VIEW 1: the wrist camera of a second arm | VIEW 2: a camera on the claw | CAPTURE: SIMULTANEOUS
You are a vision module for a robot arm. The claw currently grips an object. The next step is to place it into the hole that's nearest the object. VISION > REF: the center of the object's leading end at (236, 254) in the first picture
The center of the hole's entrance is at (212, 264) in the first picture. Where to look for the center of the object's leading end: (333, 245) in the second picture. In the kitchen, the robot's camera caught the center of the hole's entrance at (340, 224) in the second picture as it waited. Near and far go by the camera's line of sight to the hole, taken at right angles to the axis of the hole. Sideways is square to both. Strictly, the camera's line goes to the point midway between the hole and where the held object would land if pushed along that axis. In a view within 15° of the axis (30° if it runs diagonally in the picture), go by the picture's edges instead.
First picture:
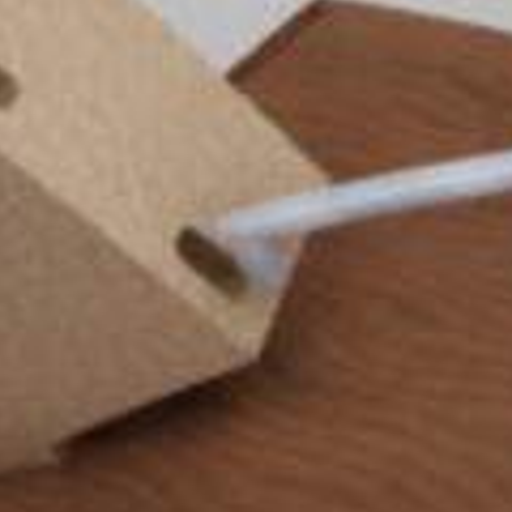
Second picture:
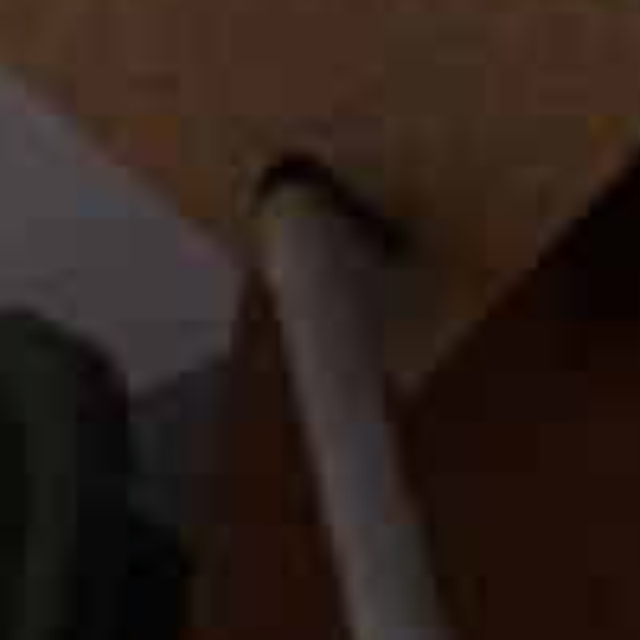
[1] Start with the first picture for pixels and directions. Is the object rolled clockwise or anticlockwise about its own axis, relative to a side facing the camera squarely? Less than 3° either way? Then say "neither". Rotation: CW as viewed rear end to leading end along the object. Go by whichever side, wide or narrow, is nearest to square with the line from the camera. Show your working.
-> Across its leading end, its midline runs from (215, 219) to (257, 287)
Square to the camera, that would run from (227, 208) to (246, 299)
So it's rolled about 35° anticlockwise
So: Anticlockwise
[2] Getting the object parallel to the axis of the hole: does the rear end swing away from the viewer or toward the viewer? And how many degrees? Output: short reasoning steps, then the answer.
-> If it were straight, the object would be seen about 51° from end-on
It's seen about 62° from end-on
Its rear end leans 62 - 51 = 11° away from the viewer, so its leading end points toward the viewer
So: Toward, 11°
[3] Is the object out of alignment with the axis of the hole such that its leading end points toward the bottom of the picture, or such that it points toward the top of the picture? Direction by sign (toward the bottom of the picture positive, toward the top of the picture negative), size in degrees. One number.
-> -8
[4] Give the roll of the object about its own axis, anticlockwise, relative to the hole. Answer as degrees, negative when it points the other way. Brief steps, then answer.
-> Across its leading end, its midline runs from (215, 219) to (257, 287)
Matched to the hole, that would run from (214, 222) to (258, 284)
So it's rolled about 5° clockwise
So: -5
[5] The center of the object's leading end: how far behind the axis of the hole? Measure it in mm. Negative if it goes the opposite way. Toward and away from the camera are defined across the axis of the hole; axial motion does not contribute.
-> -0.1
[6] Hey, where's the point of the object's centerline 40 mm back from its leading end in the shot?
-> (475, 202)
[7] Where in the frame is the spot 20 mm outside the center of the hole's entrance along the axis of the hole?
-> (307, 225)
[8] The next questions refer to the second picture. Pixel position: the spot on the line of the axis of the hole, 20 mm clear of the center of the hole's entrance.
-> (315, 309)
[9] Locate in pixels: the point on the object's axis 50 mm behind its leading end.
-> (414, 544)
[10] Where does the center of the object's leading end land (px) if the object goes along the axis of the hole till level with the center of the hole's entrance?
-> (339, 223)
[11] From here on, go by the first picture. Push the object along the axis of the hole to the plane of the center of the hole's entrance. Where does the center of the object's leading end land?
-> (212, 264)
